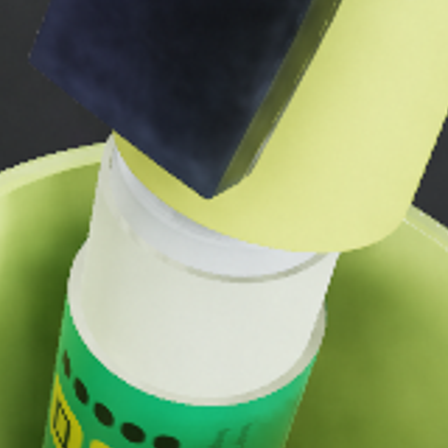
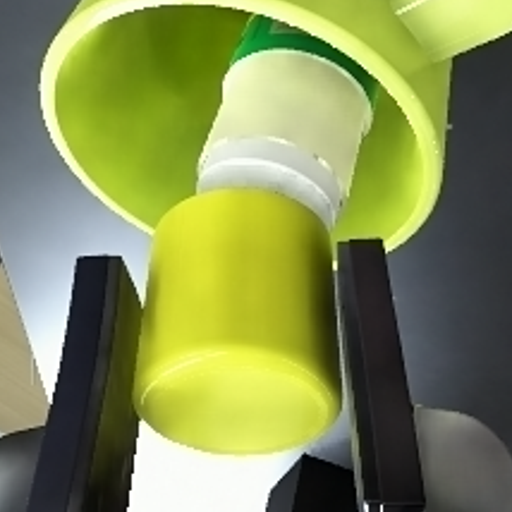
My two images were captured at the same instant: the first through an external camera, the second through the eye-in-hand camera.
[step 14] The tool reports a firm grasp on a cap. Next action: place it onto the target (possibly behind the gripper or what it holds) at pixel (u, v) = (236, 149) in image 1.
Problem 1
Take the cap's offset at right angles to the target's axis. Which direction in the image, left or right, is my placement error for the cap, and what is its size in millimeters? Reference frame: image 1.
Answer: Right, 3 mm
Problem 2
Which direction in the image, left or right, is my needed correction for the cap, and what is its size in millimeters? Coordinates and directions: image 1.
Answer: Left, 3 mm
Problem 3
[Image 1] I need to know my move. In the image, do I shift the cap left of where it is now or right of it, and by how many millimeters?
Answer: Left of it, 3 mm
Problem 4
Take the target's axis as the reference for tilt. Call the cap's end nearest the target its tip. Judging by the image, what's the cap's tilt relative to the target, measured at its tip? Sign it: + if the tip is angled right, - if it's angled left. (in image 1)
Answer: -3°
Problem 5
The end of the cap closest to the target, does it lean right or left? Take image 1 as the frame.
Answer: It leans left.
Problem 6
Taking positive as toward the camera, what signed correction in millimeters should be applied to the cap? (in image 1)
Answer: -5 mm
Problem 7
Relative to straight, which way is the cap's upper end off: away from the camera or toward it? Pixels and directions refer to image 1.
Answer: Its upper end is off away from the camera.
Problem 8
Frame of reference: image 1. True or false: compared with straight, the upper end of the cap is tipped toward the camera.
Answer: False
